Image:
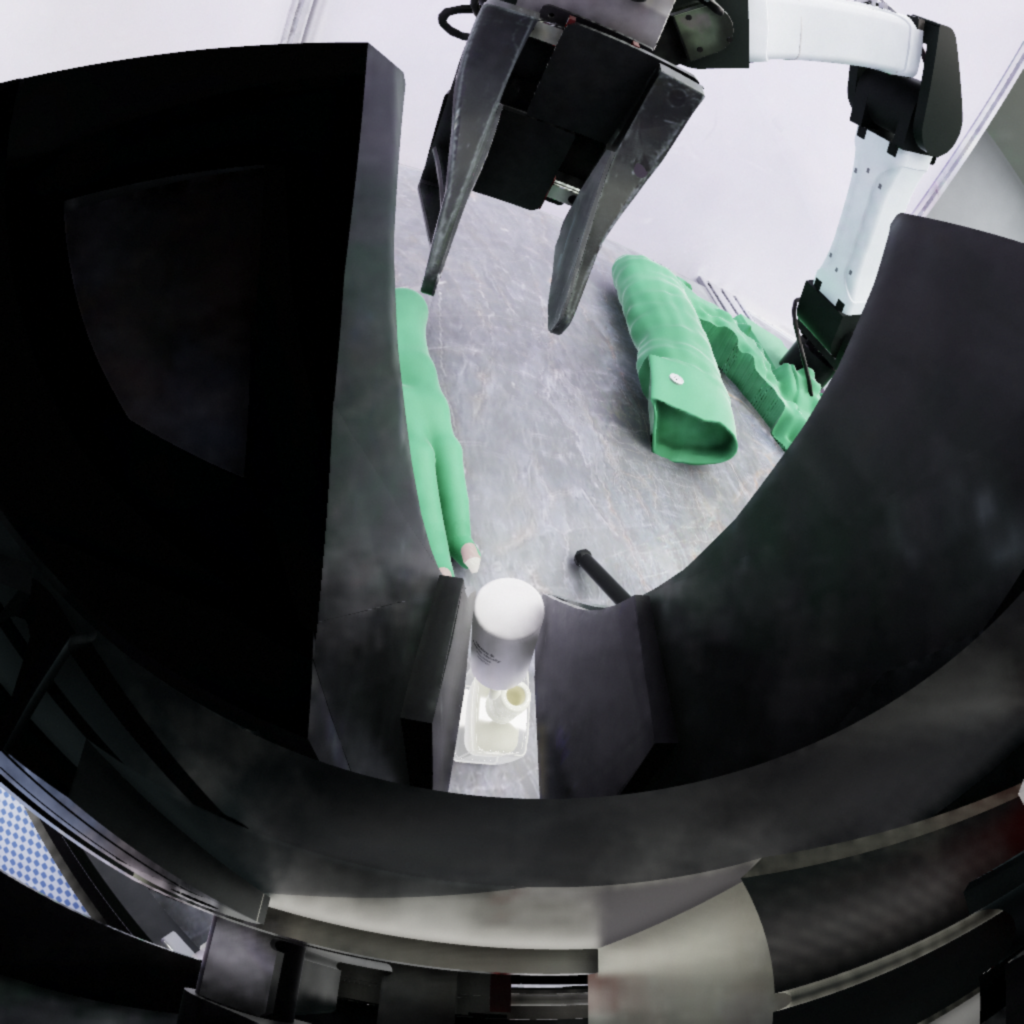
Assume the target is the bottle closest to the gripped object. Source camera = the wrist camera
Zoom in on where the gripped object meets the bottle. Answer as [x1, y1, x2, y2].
[420, 630, 550, 760]
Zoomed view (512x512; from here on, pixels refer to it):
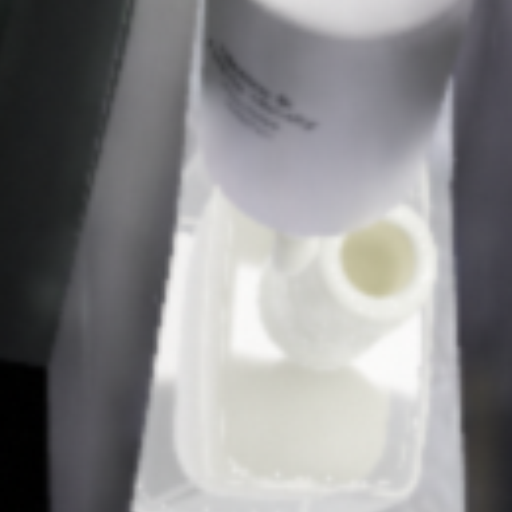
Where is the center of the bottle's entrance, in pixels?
[379, 257]
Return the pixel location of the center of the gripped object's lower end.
[291, 263]
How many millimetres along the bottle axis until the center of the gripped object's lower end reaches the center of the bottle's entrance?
2 mm
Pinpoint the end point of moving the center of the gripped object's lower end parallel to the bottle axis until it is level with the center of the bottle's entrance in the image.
[285, 268]
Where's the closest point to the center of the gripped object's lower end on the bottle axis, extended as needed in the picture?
[387, 251]
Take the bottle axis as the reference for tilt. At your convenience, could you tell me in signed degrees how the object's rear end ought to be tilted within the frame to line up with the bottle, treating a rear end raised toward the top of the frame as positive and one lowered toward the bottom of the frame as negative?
-2°
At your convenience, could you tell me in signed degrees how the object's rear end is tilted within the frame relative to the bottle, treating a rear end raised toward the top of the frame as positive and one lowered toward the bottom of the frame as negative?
+2°
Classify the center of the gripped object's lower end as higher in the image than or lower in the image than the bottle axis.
lower
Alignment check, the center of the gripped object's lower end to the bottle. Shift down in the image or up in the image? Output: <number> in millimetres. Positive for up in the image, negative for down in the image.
2
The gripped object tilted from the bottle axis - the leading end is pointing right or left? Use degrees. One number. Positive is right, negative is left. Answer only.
16
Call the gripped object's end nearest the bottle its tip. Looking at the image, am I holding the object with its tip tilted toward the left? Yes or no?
No
